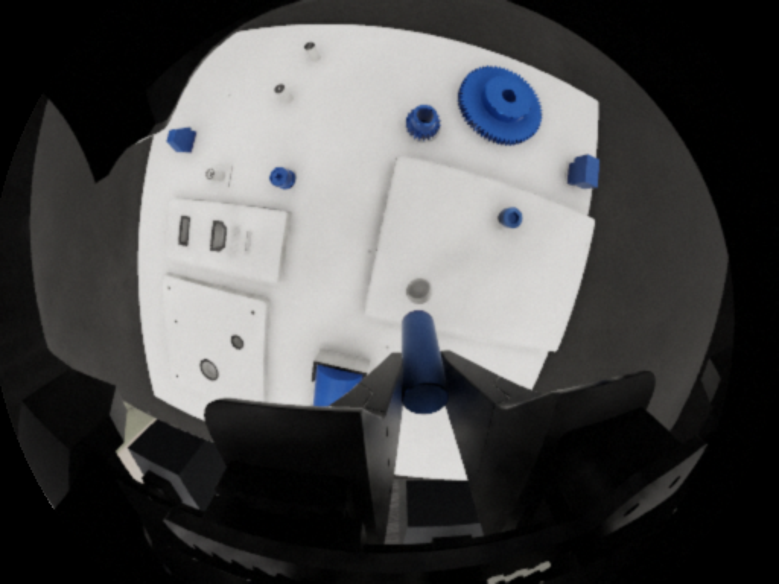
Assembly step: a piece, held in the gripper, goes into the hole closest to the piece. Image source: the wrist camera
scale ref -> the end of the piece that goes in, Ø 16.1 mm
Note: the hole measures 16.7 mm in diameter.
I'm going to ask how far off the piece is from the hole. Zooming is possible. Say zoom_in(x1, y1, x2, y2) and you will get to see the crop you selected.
zoom_in(270, 210, 470, 410)
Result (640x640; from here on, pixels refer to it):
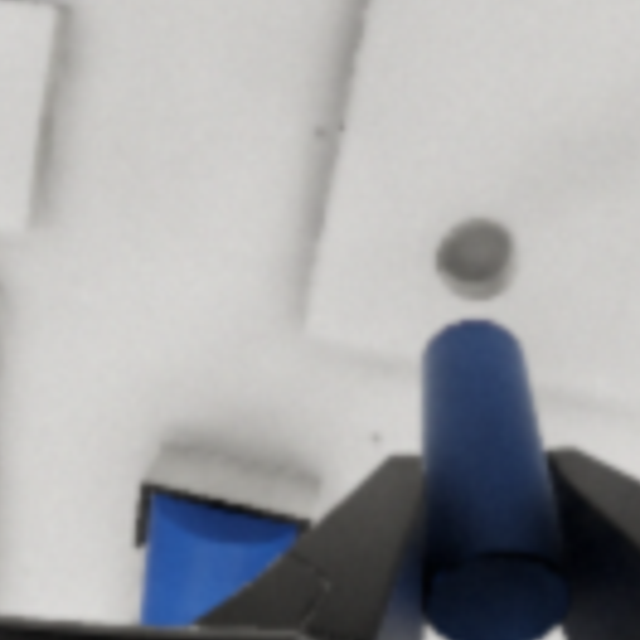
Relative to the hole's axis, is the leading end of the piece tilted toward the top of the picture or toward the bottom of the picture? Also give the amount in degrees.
Up, 11 deg
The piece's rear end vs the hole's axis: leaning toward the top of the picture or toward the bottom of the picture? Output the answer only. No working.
Down
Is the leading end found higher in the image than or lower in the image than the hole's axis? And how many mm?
Lower, 5.2 mm
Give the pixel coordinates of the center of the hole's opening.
[478, 260]
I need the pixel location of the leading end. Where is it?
[473, 363]
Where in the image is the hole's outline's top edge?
[479, 218]
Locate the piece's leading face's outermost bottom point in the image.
[470, 407]
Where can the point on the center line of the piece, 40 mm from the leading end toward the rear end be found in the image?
[491, 544]
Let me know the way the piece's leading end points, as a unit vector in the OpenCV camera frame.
[0.03, -0.42, 0.91]
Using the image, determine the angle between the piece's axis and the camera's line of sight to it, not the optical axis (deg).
31 deg
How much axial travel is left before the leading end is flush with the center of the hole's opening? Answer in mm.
Unclear when looking along the axis: roughly 35 to 53 mm. A side view would help.
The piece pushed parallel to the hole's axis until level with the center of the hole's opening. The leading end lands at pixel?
[455, 285]
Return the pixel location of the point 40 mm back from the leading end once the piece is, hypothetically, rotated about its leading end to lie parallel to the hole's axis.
[499, 489]
